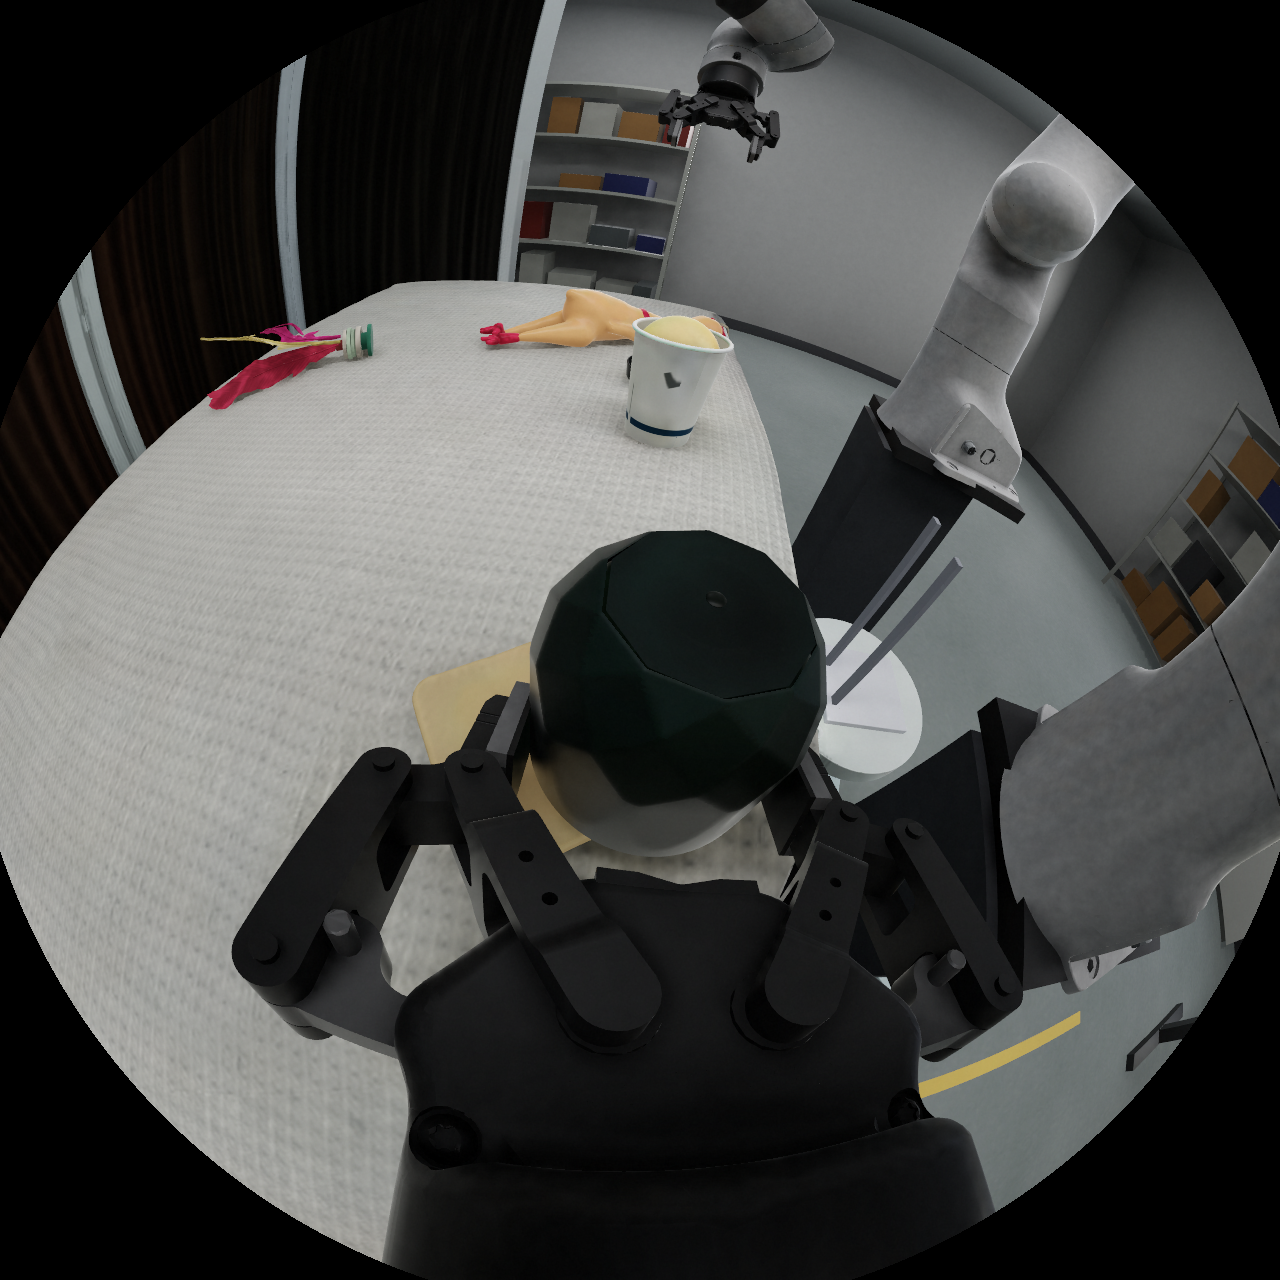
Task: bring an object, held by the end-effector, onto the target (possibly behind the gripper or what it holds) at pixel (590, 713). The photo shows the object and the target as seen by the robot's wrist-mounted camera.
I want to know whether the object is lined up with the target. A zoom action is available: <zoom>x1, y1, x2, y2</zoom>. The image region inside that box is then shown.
<zoom>270, 510, 940, 1180</zoom>
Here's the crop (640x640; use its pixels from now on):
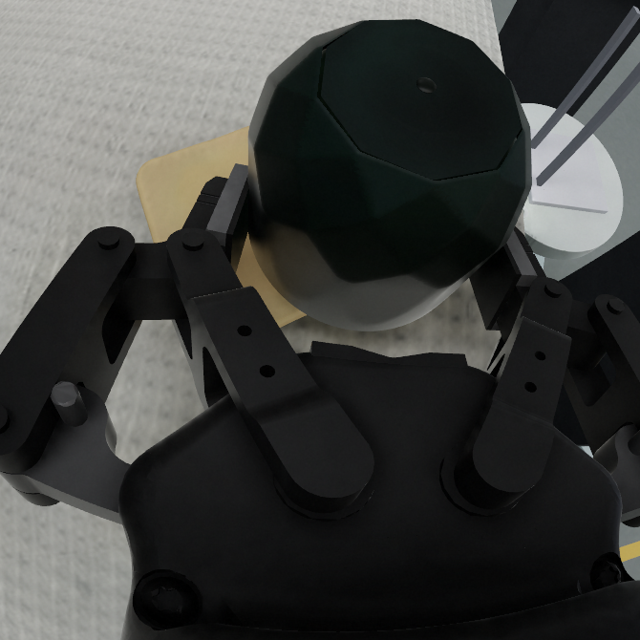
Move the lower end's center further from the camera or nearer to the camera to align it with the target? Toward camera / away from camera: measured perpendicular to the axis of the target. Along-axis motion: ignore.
further
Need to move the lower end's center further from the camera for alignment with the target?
yes
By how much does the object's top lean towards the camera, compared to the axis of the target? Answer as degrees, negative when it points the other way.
-1
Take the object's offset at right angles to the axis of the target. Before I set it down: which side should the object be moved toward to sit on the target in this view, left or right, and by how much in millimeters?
Left, 21.3 millimeters
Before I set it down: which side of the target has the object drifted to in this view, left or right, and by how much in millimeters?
Right, 21.3 millimeters
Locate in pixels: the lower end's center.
(363, 218)
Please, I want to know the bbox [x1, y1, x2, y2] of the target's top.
[127, 80, 481, 354]
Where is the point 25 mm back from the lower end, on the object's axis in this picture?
(380, 181)
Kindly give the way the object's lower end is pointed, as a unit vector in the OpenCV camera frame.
[-0.18, 0.60, 0.78]
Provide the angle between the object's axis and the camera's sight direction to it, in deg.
28
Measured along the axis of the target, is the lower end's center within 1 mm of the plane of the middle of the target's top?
no
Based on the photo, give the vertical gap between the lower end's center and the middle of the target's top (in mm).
9.8
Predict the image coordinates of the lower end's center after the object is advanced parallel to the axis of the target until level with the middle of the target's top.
(357, 229)
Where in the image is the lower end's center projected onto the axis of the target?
(308, 181)
